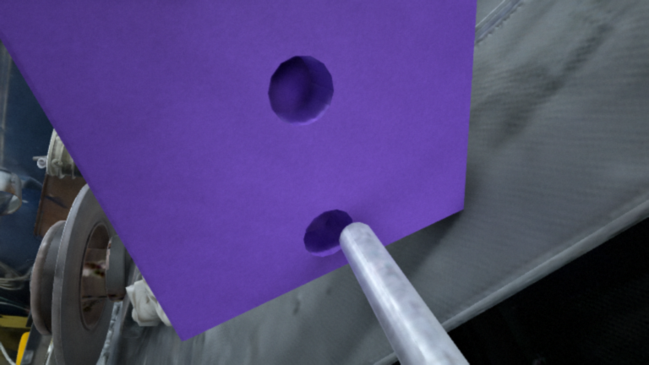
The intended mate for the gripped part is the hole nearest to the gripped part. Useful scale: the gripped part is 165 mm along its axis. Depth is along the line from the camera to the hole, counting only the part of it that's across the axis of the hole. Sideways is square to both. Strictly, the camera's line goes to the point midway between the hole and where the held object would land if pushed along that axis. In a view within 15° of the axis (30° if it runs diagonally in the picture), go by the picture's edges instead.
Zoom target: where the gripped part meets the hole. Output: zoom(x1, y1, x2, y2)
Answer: zoom(220, 130, 440, 350)
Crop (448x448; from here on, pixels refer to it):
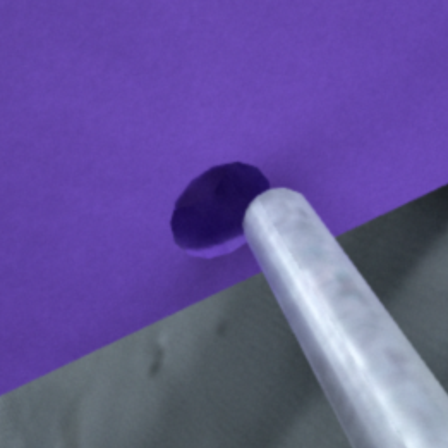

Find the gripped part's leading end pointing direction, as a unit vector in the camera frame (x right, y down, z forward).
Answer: [-0.23, -0.38, 0.89]

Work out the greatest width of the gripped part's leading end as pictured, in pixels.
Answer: 70

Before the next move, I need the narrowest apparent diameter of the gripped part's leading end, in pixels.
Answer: 57

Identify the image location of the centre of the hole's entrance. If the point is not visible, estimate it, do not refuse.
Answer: (222, 211)

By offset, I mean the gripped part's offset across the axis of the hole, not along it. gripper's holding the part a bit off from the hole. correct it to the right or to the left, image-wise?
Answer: to the left

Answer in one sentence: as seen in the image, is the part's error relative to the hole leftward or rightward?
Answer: Its error is rightward.

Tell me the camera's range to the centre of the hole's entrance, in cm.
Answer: 9.2 cm

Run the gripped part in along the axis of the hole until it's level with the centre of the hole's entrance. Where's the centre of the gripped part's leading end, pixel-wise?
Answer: (251, 191)

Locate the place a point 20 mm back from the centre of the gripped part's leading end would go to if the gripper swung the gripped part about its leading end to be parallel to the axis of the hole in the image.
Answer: (369, 315)

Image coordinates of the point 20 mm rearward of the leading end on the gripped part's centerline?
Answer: (334, 318)

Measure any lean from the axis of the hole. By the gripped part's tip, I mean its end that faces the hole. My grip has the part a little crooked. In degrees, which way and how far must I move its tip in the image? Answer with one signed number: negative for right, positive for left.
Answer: 8°

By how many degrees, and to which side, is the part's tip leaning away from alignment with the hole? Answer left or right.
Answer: 8 degrees, right

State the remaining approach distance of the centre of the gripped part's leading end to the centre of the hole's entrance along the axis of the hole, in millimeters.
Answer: 6.0 mm

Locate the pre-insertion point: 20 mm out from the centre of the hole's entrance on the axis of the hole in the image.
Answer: (301, 306)

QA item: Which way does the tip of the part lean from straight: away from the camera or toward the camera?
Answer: The tip leans 9° away from the camera.

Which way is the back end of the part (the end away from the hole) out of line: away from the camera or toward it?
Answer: Toward it

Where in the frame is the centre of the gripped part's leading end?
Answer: (273, 214)
